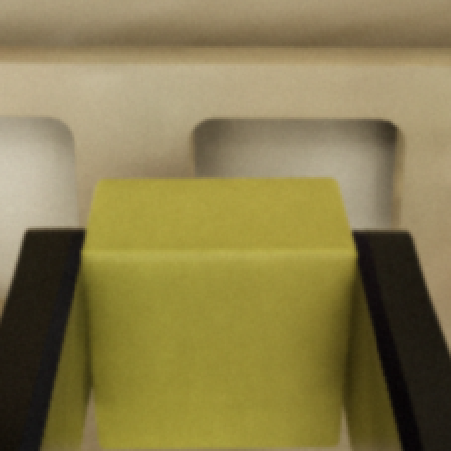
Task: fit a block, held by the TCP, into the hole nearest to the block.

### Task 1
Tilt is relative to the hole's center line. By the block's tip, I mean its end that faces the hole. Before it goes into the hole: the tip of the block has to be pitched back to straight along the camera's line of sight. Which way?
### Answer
Away from the lens
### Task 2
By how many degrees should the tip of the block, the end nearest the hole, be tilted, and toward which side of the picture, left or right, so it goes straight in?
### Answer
4° to the right
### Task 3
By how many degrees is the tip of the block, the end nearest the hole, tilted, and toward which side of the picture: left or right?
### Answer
4° to the left
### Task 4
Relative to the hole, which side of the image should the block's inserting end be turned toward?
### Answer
Right
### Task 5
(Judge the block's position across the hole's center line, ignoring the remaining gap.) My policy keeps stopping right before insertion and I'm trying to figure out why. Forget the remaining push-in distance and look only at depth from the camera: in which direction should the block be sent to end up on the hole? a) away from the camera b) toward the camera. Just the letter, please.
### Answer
a
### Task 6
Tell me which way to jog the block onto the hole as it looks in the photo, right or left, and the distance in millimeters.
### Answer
Right, 11.0 millimeters
